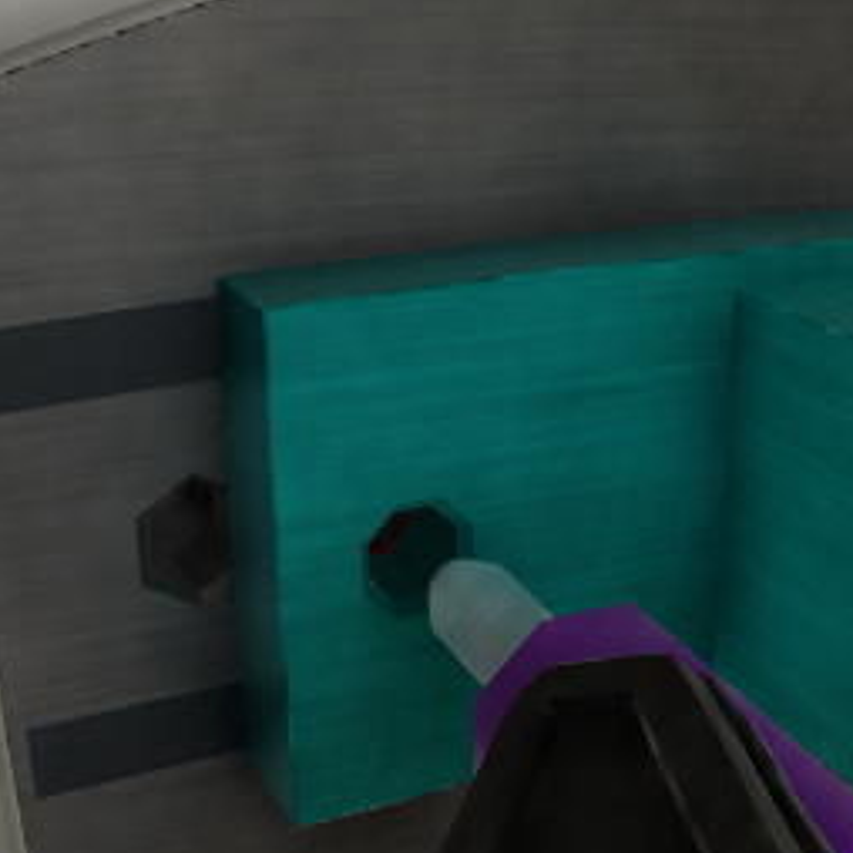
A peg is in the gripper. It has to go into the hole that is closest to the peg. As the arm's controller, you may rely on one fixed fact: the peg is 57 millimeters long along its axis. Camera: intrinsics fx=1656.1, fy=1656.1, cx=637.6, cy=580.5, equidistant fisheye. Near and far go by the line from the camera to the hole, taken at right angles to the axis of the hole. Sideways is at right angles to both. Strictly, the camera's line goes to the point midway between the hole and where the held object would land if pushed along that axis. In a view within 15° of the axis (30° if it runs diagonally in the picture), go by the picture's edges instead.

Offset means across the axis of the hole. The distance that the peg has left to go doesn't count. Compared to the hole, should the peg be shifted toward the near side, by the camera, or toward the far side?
Toward the far side, 3 mm.

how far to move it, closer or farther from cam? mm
farther, 3 mm

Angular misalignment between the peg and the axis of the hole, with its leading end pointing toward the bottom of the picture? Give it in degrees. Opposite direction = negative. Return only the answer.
-3

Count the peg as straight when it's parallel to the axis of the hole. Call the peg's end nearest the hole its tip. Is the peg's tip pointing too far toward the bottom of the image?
No

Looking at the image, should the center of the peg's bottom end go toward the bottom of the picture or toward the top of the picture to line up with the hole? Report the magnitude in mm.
0 mm

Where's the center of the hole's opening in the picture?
(418, 557)

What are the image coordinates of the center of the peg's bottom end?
(454, 585)

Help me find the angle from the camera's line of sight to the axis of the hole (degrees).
33

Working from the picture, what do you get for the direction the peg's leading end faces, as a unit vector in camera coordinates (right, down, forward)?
[-0.49, -0.41, 0.77]

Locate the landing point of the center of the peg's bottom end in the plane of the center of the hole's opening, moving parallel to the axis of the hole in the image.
(397, 537)
